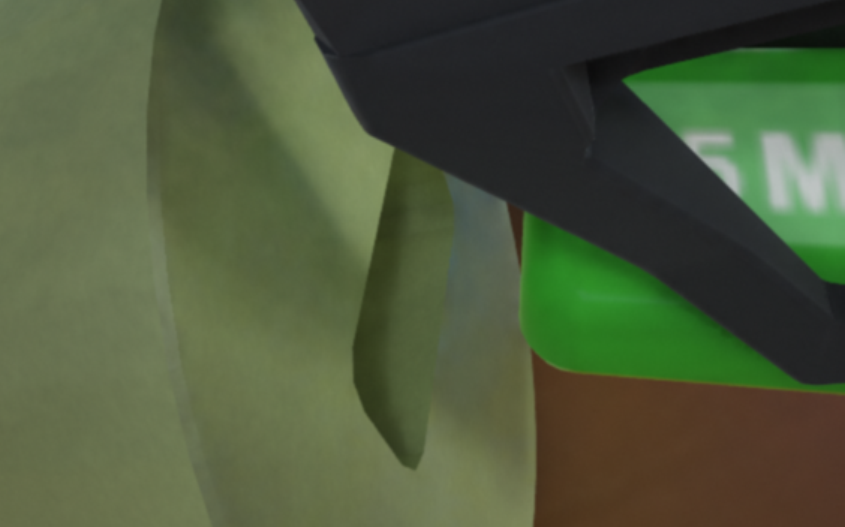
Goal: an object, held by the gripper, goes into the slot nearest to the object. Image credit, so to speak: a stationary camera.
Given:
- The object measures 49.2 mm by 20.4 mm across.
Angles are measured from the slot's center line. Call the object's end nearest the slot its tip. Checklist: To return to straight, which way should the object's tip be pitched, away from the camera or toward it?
The tip should be pitched 14.0° away from the camera.

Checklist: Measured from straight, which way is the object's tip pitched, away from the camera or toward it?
The tip is pitched 14.0° toward the camera.

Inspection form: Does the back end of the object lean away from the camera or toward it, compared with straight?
The back end leans 14.0° away from the camera.

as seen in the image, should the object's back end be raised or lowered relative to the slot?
it should be raised.

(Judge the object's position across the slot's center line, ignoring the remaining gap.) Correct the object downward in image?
Yes

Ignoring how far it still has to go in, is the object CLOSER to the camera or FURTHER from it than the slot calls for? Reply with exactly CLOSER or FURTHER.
FURTHER

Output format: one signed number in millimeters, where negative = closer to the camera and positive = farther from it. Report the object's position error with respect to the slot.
18
